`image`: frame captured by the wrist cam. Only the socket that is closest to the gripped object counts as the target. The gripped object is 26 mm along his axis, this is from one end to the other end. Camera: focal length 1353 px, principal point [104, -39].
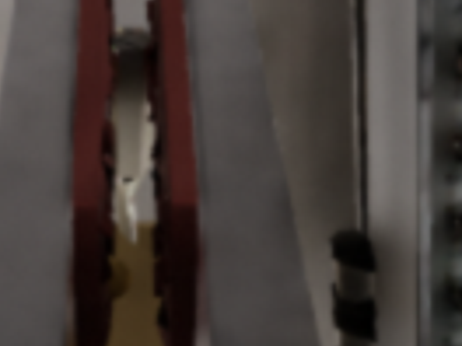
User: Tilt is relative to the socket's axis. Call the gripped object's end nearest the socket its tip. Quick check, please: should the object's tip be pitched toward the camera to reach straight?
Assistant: No
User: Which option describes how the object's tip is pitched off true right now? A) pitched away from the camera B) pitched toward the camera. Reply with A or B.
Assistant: B
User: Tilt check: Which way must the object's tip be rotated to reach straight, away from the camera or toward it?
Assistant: The tip must be rotated 13° away from the camera.
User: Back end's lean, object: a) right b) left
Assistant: a
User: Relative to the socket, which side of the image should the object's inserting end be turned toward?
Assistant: Right
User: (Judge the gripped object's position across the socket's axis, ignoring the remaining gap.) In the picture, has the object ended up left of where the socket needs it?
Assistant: No
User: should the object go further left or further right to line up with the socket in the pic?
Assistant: further left
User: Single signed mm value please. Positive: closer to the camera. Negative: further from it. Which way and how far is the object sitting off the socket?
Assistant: -2
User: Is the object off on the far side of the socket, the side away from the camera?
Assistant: Yes
